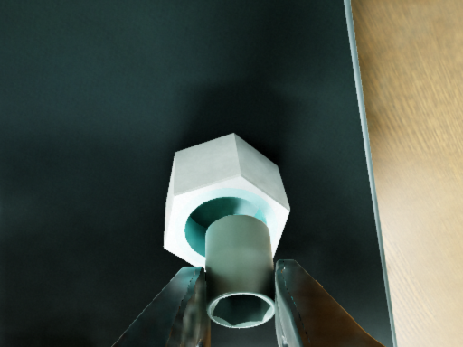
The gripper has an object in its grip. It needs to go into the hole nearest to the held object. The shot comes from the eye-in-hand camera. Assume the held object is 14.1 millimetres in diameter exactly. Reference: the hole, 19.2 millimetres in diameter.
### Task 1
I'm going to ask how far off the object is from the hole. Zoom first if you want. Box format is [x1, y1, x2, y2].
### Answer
[120, 107, 360, 347]
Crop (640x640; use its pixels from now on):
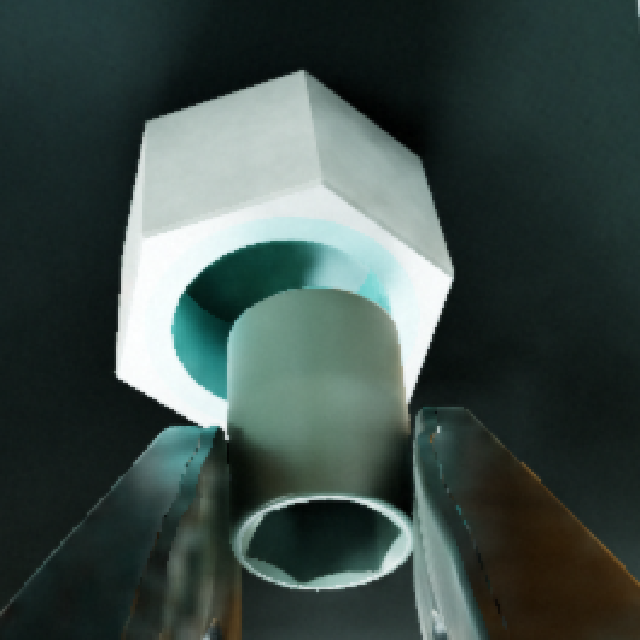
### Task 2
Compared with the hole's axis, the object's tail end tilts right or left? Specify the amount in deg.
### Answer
4 degrees left
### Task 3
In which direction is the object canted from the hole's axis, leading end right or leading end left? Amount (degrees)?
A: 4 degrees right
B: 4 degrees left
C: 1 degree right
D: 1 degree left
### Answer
A
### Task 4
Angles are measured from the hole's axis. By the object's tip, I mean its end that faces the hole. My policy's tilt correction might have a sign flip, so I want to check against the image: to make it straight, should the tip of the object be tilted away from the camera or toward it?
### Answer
The tip should be tilted away from the camera.
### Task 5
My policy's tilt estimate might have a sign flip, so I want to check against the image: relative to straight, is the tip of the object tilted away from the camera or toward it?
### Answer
The tip is tilted toward the camera.
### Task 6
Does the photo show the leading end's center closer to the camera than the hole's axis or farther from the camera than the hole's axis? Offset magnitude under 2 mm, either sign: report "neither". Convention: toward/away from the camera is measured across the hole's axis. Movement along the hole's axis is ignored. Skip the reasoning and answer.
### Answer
Closer
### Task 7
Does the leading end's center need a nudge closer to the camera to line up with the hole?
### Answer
No
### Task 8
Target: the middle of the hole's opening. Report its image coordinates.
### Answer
x=282, y=328
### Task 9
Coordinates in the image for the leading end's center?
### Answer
x=313, y=339
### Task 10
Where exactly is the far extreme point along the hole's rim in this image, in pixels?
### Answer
x=293, y=409
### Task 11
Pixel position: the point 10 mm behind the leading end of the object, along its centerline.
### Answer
x=318, y=441
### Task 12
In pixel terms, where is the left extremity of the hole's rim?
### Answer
x=172, y=342
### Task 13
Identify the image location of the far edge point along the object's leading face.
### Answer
x=320, y=391
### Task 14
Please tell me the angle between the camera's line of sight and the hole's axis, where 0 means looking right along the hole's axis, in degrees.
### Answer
40
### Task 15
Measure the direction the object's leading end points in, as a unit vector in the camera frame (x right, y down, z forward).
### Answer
[-0.03, -0.68, 0.73]
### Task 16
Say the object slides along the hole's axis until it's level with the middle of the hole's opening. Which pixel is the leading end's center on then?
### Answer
x=308, y=302
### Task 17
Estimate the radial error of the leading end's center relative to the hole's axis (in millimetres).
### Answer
3.6
